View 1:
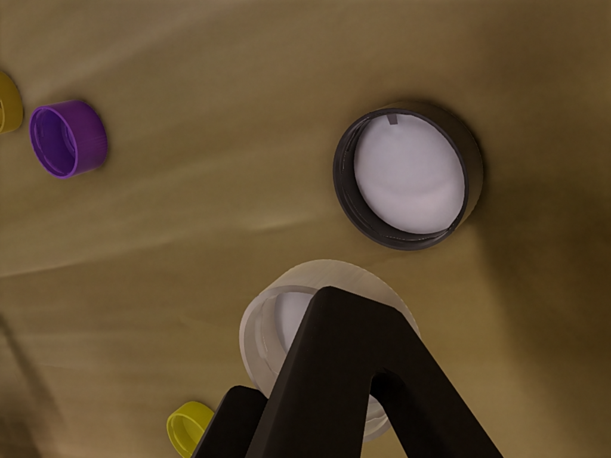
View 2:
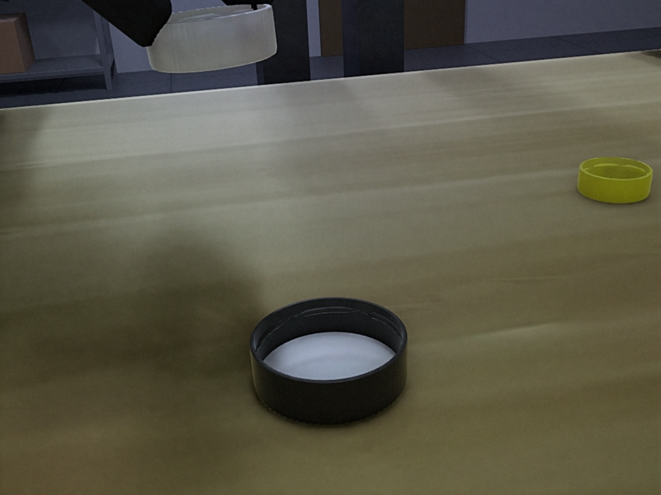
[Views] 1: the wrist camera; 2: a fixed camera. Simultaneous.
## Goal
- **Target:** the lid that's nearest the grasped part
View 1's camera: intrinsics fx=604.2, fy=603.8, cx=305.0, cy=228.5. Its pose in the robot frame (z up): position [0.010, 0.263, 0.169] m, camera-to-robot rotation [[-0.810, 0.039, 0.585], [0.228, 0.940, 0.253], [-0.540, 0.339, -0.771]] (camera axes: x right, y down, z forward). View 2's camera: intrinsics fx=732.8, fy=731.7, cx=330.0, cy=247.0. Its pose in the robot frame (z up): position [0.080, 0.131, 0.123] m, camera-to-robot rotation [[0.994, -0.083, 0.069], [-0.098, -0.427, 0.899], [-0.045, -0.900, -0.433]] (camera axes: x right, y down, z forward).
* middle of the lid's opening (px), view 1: [396, 182]
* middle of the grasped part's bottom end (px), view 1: [343, 334]
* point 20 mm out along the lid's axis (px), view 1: [364, 203]
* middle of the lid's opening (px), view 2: [328, 335]
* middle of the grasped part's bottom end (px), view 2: [214, 60]
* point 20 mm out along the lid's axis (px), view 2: [324, 270]
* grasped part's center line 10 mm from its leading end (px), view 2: [207, 17]
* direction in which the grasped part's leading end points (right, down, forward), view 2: [0.10, 0.91, 0.40]
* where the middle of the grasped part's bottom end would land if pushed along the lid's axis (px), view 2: [244, 326]
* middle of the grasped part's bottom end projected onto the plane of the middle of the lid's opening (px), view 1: [477, 205]
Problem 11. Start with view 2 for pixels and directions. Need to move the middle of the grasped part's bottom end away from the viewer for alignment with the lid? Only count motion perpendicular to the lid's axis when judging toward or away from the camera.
no
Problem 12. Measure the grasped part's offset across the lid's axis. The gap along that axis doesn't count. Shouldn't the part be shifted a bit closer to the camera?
Yes
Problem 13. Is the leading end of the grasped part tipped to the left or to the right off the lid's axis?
right
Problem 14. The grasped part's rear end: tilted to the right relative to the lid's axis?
no
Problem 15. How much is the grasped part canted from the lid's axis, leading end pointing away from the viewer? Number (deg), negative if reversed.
-3
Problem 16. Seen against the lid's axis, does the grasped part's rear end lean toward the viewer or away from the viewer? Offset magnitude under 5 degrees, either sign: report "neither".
neither
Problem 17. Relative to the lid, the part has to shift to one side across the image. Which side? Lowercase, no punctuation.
right
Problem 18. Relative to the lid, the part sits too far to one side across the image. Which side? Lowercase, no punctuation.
left
